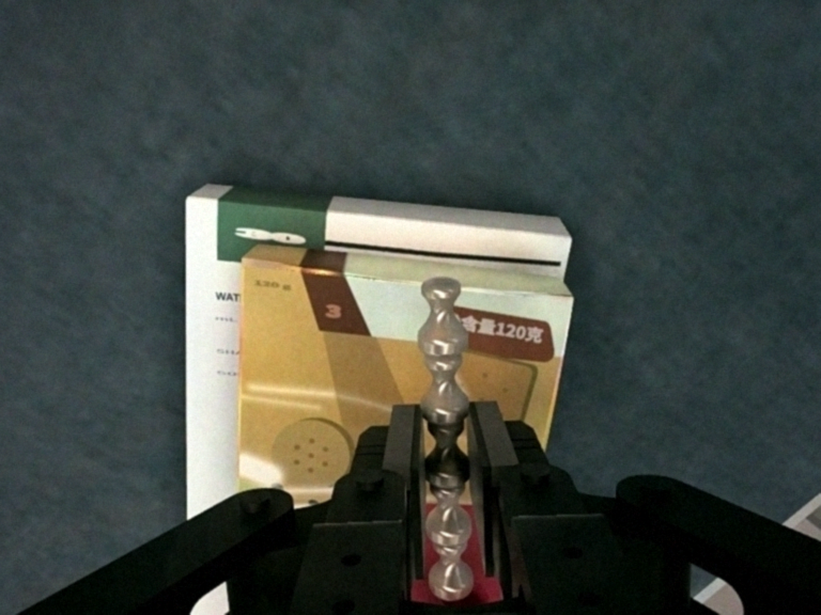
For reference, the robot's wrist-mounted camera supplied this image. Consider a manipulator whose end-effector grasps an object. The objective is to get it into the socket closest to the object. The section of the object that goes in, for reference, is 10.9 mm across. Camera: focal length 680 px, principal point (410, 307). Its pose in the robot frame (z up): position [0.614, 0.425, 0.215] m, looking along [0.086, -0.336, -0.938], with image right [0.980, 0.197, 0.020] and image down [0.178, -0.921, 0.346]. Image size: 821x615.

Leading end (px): (451, 586)
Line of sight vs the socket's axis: 48 degrees
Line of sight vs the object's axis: 48 degrees
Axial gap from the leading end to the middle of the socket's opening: 2.3 mm
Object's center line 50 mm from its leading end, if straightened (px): (477, 409)

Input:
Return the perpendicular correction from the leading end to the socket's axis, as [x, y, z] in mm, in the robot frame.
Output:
[3.5, 0.4, 0.4]

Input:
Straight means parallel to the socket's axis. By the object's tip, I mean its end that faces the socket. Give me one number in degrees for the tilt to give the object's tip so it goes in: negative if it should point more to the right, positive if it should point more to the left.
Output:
+8°

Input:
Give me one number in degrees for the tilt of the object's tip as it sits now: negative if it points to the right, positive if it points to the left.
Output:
-8°

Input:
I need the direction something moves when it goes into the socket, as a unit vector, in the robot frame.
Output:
[0.10, -0.99, 0.00]

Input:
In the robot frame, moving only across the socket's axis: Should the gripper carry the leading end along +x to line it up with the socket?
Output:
Yes
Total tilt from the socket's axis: 8 degrees
